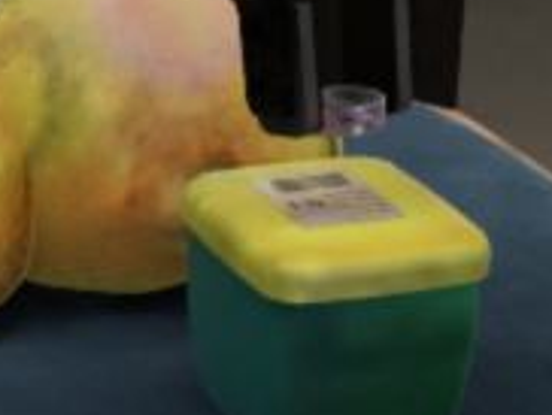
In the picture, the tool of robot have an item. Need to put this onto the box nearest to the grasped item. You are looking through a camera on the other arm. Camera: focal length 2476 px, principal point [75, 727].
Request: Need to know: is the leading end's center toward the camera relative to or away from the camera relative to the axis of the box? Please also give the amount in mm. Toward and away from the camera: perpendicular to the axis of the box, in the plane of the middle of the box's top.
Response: Can't tell exactly from this view: somewhere between 5.0 mm toward and 7.0 mm away. A closer look or another angle would help.
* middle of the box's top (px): [332, 199]
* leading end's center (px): [336, 124]
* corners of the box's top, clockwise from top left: [197, 171], [373, 152], [476, 229], [287, 252]
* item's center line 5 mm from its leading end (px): [336, 107]
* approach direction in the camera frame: [0.00, 0.85, 0.52]
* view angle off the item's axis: 75 deg
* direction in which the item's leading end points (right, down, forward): [0.06, 0.88, 0.47]
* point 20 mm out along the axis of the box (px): [336, 134]
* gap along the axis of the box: 23.3 mm
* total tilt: 5 deg
